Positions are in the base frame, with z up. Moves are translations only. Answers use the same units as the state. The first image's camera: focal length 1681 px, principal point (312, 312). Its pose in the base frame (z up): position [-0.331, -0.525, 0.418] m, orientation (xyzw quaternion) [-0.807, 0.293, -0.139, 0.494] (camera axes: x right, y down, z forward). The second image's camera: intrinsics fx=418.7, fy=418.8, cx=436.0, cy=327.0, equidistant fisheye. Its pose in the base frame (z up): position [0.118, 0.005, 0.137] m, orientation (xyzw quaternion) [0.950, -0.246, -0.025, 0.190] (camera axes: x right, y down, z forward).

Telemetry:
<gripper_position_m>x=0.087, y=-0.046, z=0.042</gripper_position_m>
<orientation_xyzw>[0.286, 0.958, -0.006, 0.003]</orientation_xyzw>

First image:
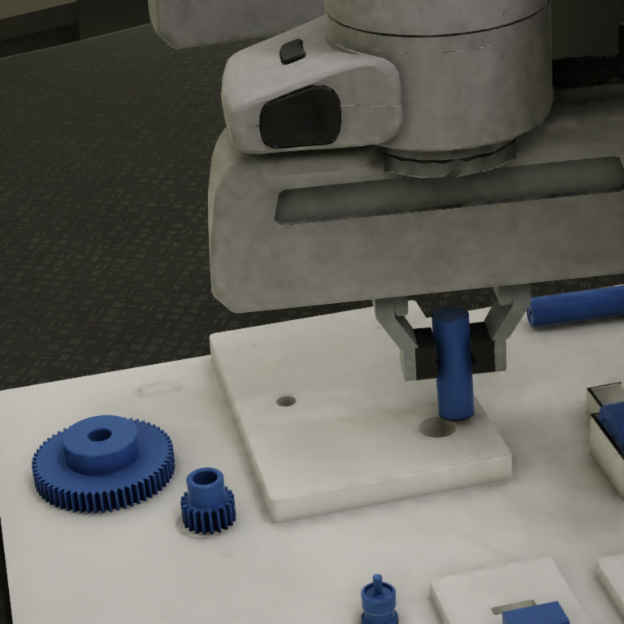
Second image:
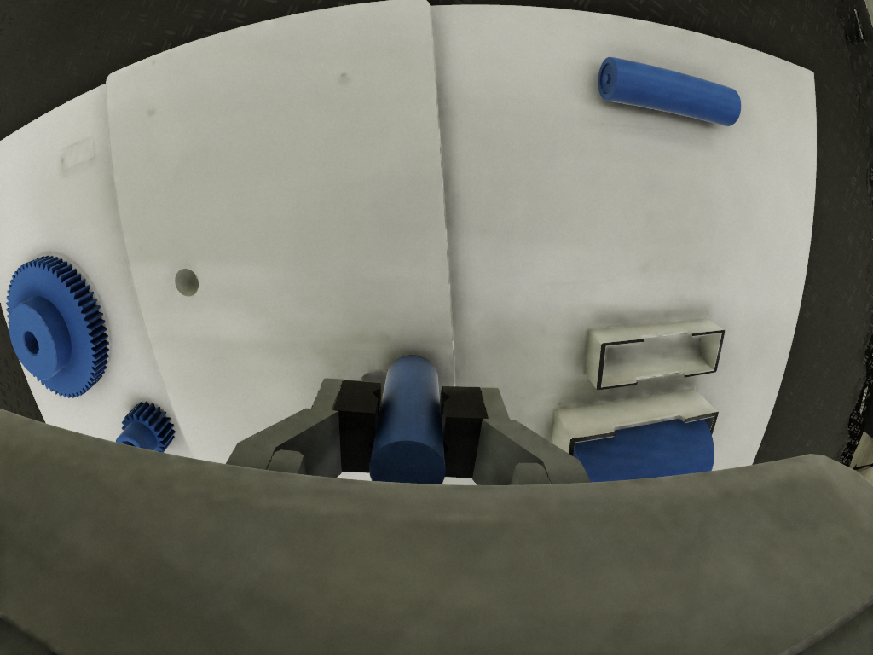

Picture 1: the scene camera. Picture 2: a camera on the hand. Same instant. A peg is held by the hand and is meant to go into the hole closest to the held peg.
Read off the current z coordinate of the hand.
0.042
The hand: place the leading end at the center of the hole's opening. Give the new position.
x=0.075, y=-0.047, z=0.040
